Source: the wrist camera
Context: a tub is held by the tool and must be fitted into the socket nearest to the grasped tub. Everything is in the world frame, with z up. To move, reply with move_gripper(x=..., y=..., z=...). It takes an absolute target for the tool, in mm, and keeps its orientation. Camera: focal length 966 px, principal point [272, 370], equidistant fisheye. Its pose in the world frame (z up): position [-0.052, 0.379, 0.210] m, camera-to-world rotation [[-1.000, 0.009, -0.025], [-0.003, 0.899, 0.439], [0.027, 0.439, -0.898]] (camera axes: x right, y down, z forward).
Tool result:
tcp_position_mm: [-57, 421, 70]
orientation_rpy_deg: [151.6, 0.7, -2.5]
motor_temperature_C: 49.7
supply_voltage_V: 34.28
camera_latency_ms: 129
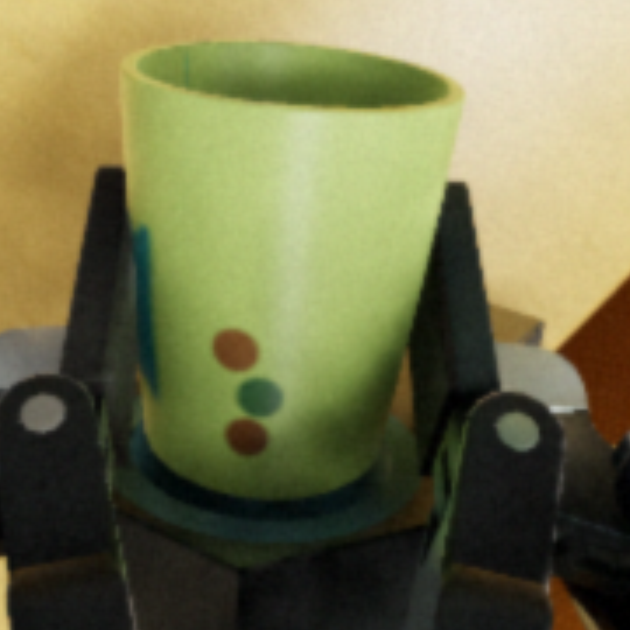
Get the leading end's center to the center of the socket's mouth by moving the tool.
move_gripper(x=-57, y=424, z=68)
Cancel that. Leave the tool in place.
move_gripper(x=-57, y=421, z=70)
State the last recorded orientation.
[151.6, 0.7, -2.5]
